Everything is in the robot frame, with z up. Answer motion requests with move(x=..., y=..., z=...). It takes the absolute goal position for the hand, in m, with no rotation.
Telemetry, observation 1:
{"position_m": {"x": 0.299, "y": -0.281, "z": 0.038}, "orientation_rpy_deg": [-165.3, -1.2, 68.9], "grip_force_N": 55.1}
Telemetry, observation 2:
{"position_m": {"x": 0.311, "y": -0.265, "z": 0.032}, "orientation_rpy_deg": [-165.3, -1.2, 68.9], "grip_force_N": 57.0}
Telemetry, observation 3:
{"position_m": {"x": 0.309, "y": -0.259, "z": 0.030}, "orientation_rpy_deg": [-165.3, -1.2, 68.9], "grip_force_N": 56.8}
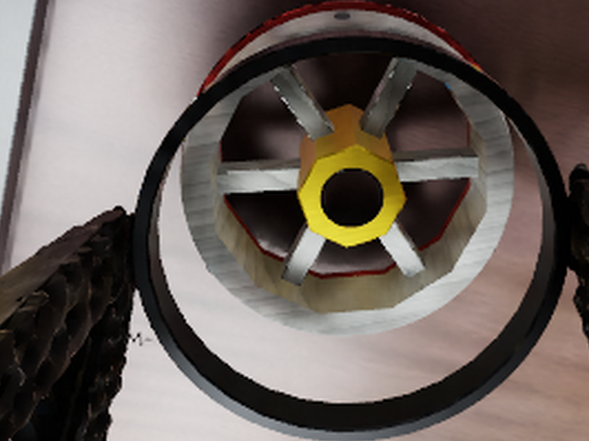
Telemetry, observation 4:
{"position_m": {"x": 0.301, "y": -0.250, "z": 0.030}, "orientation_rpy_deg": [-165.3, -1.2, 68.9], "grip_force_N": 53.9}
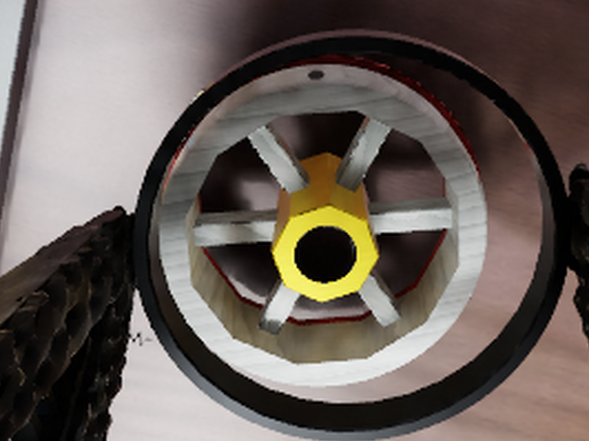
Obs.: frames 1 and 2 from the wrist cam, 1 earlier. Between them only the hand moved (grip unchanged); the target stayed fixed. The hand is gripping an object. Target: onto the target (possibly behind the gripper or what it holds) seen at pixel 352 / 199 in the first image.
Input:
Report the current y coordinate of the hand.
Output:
-0.250
